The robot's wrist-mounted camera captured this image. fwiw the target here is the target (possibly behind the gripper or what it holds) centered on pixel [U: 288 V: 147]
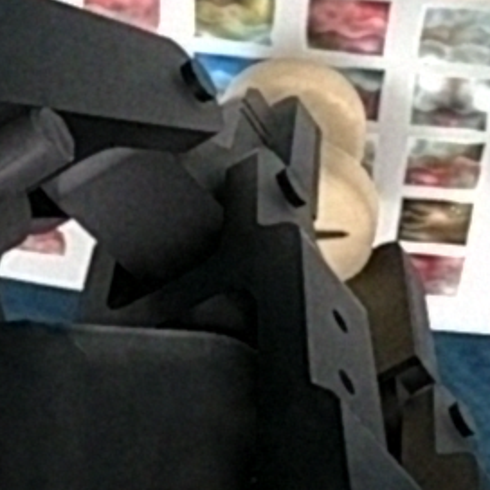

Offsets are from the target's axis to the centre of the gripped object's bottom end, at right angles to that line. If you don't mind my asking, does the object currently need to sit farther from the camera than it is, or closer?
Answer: closer

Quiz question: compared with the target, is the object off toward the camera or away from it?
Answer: Away from it

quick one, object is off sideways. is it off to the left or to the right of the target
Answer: to the right

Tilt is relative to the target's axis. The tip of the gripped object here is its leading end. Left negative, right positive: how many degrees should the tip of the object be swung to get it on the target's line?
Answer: -8°

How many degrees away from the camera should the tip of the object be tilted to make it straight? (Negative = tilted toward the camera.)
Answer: -6°

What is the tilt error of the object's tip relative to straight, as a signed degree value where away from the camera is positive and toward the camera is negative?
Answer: +6°
